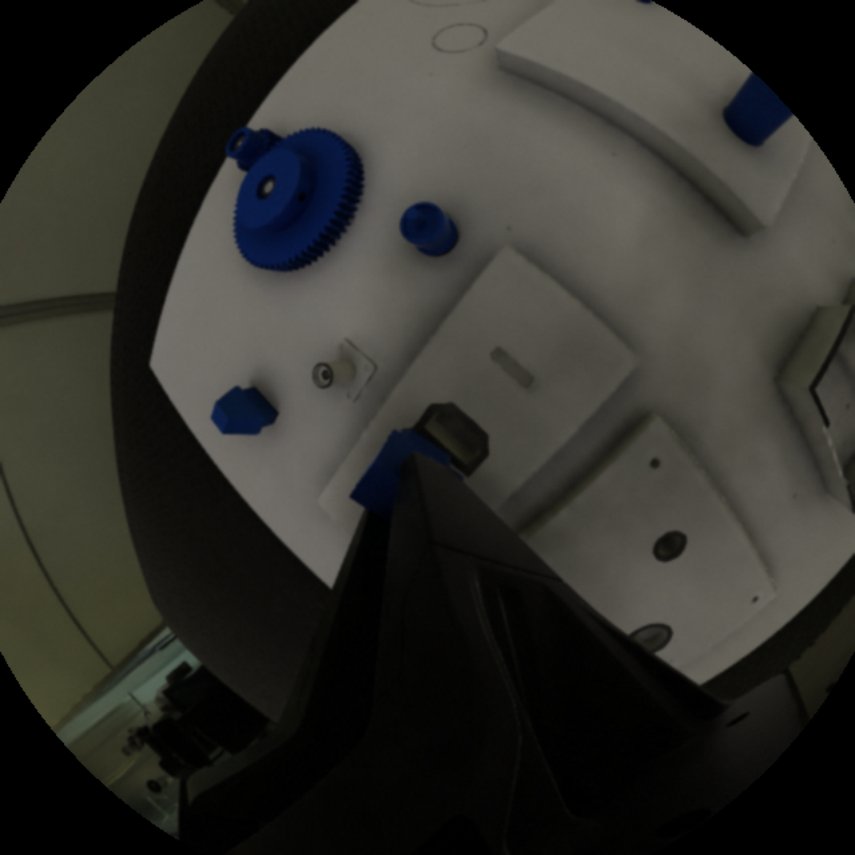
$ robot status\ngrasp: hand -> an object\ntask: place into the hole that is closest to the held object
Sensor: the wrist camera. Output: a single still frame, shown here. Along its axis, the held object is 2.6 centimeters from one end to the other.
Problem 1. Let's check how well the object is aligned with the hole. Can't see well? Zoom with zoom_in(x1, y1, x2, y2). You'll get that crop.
zoom_in(360, 370, 510, 520)
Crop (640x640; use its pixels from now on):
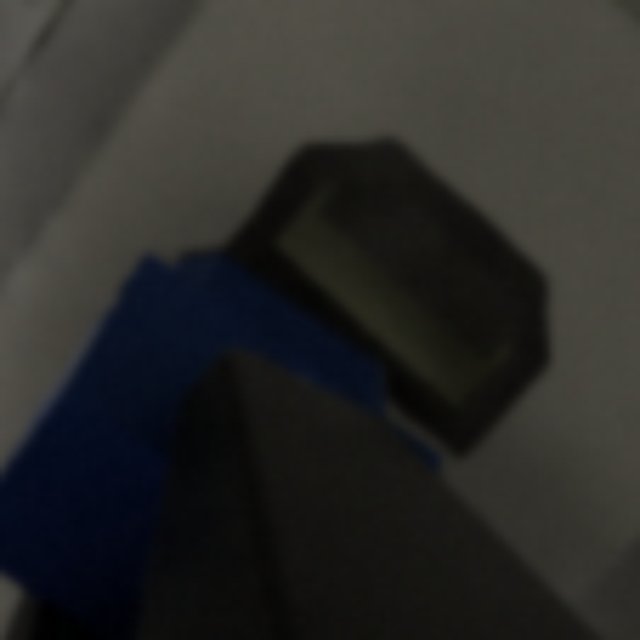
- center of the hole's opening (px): (403,283)
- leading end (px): (271,344)
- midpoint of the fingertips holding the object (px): (208,511)
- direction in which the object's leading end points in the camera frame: [0.16, -0.40, 0.90]
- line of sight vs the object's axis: 29°
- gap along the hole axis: 12 mm
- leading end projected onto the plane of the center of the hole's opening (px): (325,294)
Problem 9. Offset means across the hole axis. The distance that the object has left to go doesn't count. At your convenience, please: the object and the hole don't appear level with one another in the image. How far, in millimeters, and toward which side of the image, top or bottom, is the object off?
Toward the bottom, 1 mm
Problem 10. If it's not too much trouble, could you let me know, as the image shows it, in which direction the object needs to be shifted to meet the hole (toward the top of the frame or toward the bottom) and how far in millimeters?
Toward the top of the frame, 1 mm
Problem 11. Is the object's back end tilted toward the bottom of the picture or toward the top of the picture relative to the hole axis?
down
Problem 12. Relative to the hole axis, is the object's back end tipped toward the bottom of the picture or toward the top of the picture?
down
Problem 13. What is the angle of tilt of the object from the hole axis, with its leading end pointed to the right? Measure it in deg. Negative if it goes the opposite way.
-10
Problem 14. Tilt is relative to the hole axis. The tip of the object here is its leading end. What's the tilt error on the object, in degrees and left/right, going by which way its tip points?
10° left
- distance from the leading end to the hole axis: 6 mm
